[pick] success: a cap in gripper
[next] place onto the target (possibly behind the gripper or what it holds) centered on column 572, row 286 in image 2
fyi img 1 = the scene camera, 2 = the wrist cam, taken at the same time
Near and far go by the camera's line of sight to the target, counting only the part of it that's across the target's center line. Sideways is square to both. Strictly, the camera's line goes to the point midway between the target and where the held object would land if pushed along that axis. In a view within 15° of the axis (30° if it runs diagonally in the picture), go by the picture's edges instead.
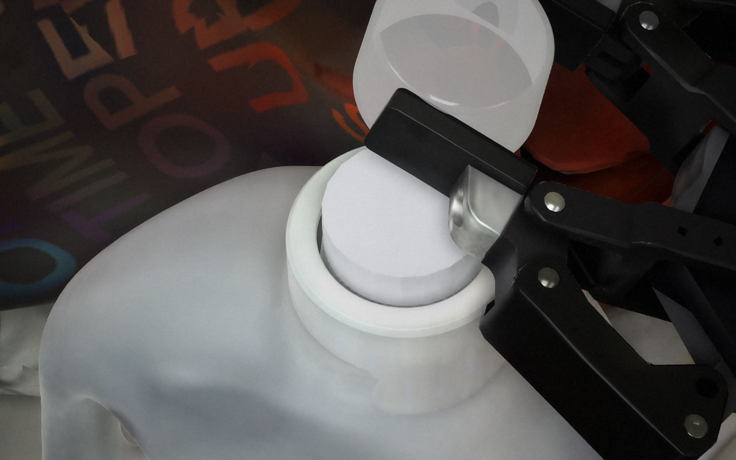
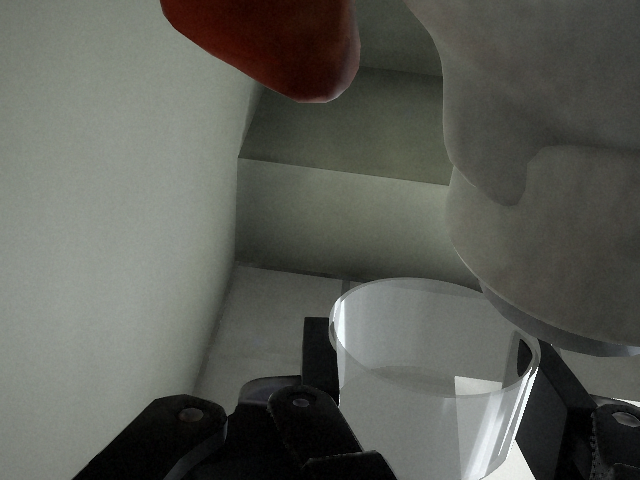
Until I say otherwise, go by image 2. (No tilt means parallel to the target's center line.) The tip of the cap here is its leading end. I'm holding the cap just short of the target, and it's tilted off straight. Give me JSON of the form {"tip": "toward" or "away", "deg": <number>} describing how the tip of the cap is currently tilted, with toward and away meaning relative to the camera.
{"tip": "away", "deg": 9}
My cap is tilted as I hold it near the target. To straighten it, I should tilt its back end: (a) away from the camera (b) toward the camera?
a
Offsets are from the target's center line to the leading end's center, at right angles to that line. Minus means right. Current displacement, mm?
24 mm
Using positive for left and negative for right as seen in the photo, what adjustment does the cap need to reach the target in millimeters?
-24 mm
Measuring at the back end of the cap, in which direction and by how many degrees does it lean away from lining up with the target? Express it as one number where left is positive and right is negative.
-5°
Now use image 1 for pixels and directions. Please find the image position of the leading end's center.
x=446, y=90
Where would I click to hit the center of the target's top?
x=404, y=208
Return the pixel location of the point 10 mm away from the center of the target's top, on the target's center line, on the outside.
x=405, y=184
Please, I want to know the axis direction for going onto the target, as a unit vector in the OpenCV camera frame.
[0.00, 0.56, 0.83]
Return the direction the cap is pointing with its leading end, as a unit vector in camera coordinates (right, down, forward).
[-0.15, 0.48, 0.86]
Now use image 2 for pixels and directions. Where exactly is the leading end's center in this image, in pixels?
x=433, y=329
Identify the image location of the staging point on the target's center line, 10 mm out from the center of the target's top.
x=558, y=321
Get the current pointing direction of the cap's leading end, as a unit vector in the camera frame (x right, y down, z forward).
[0.08, -0.89, -0.45]
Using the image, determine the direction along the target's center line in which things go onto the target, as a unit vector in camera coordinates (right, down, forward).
[0.10, -0.80, -0.60]
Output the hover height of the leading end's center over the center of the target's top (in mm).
16 mm
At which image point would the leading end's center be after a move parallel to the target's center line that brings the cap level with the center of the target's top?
x=447, y=273
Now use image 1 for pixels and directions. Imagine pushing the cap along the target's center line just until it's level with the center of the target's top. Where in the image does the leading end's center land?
x=444, y=128
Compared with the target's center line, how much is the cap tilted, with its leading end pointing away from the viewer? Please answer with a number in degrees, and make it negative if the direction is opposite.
5
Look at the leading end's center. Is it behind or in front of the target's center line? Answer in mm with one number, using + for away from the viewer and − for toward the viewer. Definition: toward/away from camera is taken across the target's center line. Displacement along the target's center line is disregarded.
24
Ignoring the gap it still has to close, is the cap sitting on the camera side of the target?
No
